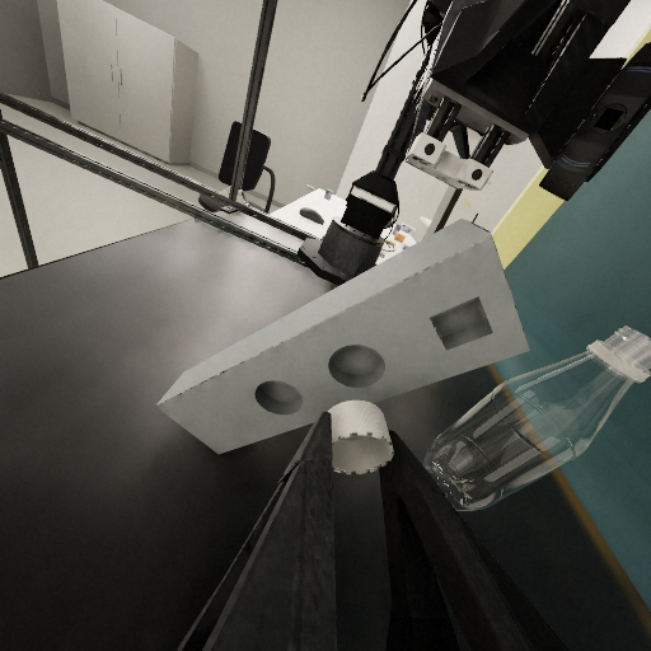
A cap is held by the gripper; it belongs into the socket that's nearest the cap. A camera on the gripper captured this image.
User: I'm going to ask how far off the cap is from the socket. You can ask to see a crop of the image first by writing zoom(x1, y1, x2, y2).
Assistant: zoom(290, 300, 470, 480)
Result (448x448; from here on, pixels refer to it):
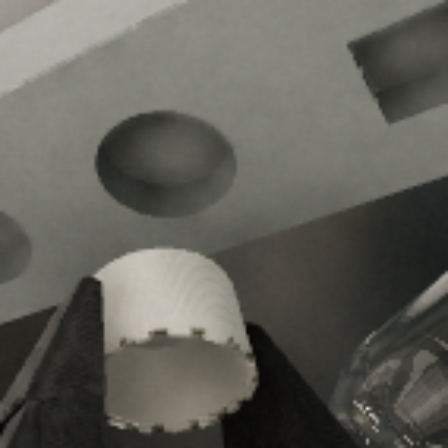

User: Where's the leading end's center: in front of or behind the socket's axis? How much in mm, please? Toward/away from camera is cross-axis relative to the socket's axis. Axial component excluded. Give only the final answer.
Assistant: behind, 11.0 mm

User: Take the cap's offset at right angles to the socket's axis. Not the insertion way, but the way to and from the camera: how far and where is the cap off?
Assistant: 11.0 mm too far from the camera

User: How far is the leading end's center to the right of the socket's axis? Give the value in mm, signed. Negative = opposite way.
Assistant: -0.9

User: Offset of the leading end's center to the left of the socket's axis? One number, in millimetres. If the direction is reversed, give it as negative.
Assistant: 0.9

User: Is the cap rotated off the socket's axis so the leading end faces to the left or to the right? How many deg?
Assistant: left, 9°

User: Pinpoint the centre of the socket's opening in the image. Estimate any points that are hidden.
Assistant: [165, 167]

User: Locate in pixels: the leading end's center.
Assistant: [156, 297]

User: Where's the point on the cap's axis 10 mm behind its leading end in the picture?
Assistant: [163, 343]

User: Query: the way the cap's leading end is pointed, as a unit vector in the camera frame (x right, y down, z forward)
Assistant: [-0.03, -0.53, 0.85]

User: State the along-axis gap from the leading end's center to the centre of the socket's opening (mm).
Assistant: 25.6 mm

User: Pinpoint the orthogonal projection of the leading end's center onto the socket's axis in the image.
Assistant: [162, 259]

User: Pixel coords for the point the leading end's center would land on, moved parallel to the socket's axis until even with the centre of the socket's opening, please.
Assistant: [159, 203]
